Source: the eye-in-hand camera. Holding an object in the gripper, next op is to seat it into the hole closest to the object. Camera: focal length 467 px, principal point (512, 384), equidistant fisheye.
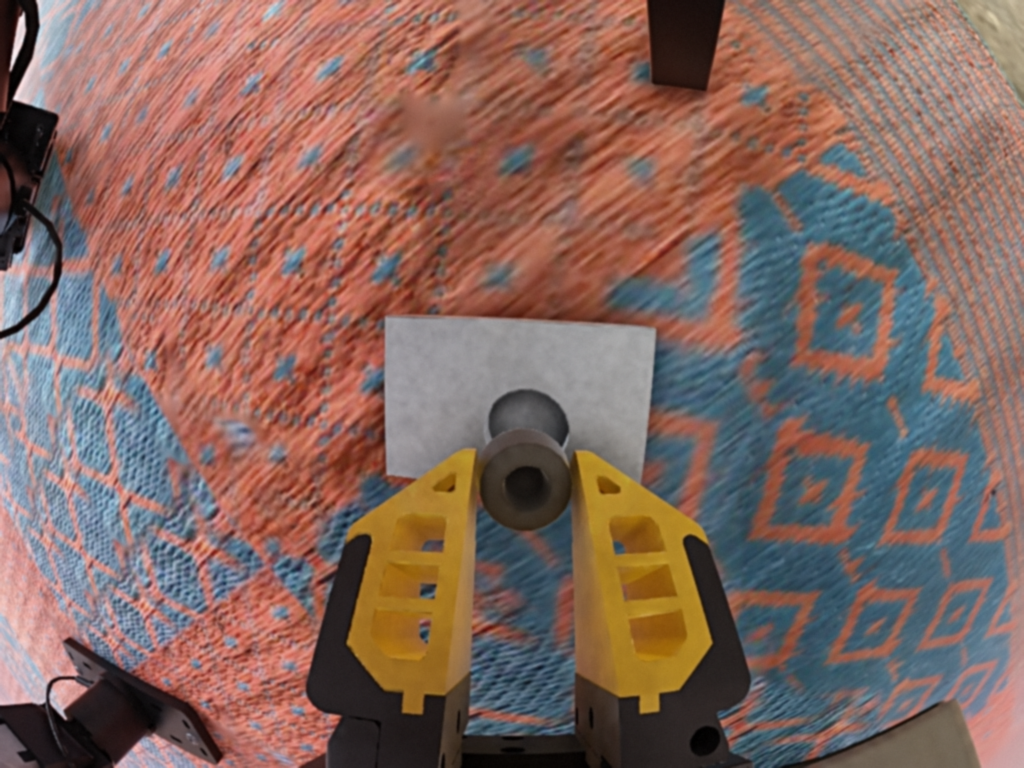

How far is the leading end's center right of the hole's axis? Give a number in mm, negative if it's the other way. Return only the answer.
3

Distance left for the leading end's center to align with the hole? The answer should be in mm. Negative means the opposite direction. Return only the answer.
3

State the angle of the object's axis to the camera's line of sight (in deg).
18°

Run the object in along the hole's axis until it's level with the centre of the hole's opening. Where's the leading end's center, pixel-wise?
(528, 453)

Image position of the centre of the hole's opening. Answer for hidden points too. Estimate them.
(525, 431)

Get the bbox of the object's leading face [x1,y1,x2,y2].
[475, 427, 568, 516]

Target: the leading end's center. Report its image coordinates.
(522, 473)

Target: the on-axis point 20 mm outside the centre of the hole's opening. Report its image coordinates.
(518, 450)

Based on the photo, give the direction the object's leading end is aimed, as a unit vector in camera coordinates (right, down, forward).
[-0.06, -0.11, 0.99]

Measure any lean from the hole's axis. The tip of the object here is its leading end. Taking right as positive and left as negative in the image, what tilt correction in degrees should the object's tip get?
10°

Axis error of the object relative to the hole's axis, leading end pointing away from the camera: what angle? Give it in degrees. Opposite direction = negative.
6

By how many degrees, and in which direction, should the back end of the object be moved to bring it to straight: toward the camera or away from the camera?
6°, away from the camera

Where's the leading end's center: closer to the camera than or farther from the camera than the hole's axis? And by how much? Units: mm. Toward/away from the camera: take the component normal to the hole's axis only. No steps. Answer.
Farther, 6 mm

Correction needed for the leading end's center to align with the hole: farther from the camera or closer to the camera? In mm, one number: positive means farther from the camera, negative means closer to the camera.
-6

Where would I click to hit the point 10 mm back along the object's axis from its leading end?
(525, 484)
